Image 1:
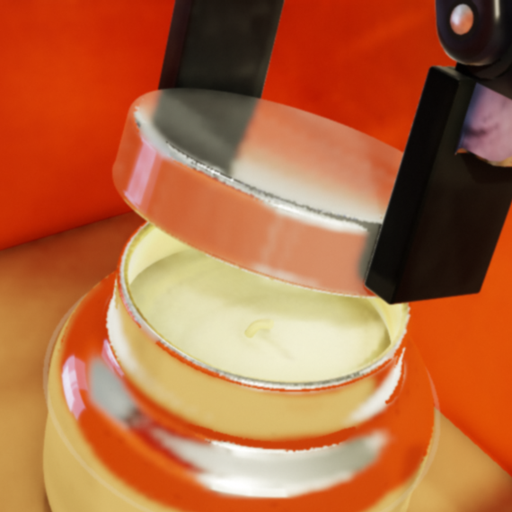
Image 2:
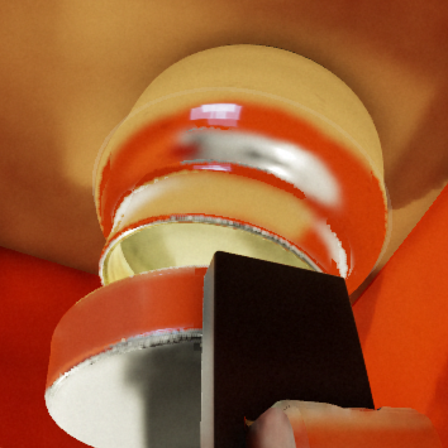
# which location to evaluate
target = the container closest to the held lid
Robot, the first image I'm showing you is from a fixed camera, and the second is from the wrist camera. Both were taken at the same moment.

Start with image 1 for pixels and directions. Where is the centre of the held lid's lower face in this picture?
(277, 216)
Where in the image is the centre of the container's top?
(267, 280)
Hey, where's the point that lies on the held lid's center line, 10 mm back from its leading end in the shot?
(293, 167)
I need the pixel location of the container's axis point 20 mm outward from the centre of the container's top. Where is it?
(285, 197)
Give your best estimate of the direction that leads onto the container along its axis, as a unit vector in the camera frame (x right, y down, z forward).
[-0.16, 0.77, 0.62]
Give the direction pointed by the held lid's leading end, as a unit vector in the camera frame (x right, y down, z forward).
[-0.29, 0.87, 0.39]
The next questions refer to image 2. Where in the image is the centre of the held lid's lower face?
(199, 361)
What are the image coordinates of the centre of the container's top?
(215, 306)
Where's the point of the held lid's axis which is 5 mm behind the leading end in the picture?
(201, 382)
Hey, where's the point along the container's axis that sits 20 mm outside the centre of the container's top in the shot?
(195, 383)
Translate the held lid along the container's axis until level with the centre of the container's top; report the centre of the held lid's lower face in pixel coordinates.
(214, 304)
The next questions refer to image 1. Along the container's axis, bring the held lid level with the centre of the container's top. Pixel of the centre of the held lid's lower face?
(263, 279)
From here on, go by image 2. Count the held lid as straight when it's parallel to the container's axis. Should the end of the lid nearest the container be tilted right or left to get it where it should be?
right
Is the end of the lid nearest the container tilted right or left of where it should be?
left
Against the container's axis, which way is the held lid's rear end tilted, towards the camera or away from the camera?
towards
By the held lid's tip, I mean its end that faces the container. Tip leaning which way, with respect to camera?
Away from the camera.
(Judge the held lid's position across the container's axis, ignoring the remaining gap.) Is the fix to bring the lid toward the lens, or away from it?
Away from the lens, 1 mm.
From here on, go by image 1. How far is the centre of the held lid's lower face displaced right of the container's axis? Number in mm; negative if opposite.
-1
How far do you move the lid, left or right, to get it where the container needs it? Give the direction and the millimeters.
1 mm right
